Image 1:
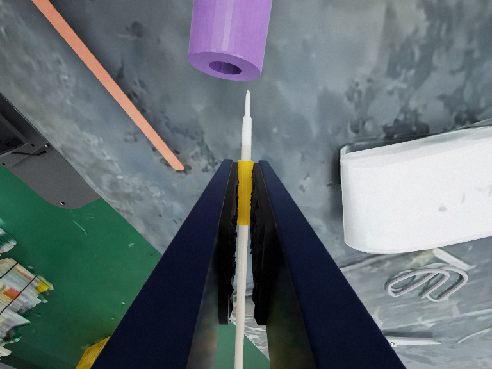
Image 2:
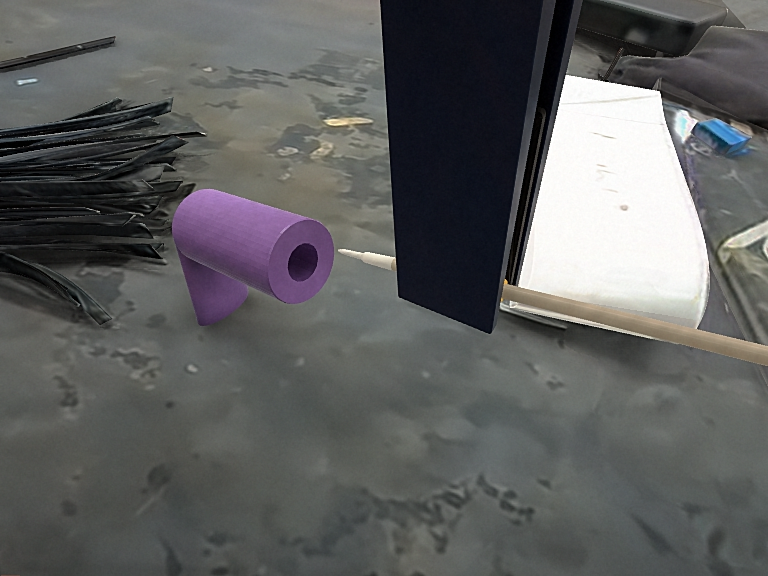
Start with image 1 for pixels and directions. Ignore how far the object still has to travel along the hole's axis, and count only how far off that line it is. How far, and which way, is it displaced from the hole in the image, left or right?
9 mm right
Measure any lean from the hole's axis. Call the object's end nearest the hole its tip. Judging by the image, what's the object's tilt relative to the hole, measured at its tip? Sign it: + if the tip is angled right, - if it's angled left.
-7°
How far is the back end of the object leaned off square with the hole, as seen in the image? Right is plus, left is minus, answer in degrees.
7°
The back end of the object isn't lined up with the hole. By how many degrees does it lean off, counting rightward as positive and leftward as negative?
+7°
